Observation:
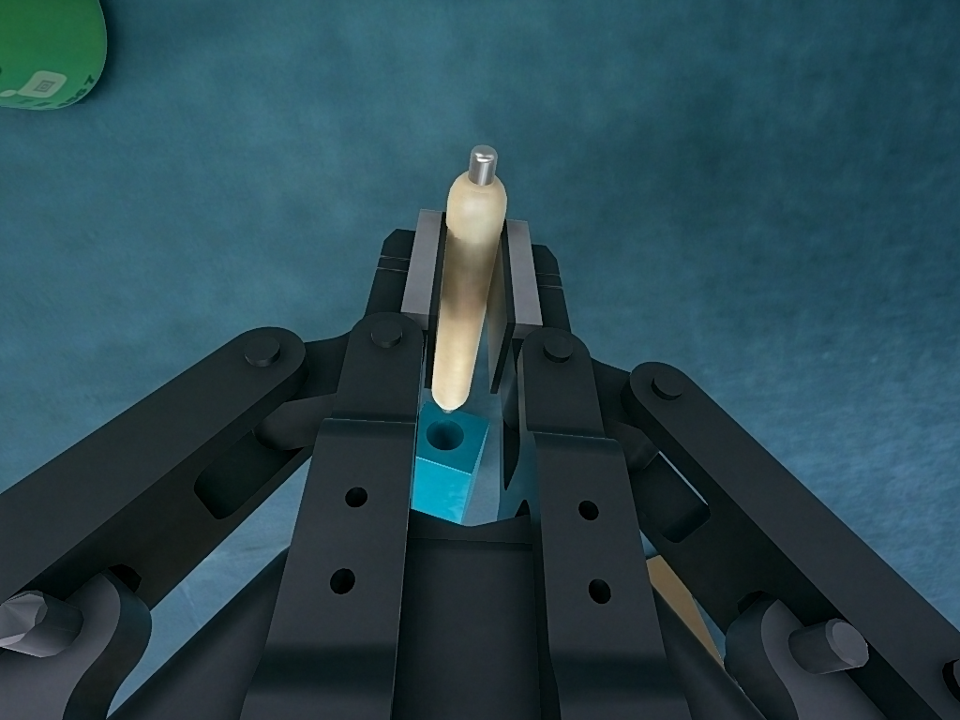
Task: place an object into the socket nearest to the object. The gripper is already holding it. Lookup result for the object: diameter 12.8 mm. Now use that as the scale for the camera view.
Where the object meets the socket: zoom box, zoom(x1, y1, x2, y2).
zoom(320, 270, 540, 490)
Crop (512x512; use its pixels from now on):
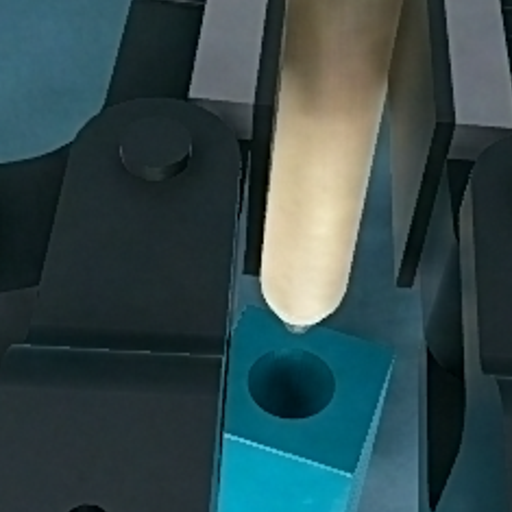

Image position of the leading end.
(297, 325)

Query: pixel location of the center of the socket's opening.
(291, 382)

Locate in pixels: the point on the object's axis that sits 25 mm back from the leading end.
(310, 232)

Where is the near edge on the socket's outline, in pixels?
(286, 418)

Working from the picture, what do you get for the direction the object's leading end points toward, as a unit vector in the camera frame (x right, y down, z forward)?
[-0.13, 0.60, 0.79]

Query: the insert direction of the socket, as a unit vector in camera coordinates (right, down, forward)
[-0.14, 0.72, 0.68]

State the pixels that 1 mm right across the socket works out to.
6.1

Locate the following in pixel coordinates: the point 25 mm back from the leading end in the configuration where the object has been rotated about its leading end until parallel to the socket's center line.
(313, 211)

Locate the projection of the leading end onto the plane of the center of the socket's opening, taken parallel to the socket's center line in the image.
(290, 371)

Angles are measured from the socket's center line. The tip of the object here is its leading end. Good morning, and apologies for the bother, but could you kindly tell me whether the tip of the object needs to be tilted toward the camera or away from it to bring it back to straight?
Toward

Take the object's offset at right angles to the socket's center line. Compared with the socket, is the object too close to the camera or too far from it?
Too far

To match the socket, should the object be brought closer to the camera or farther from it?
Closer
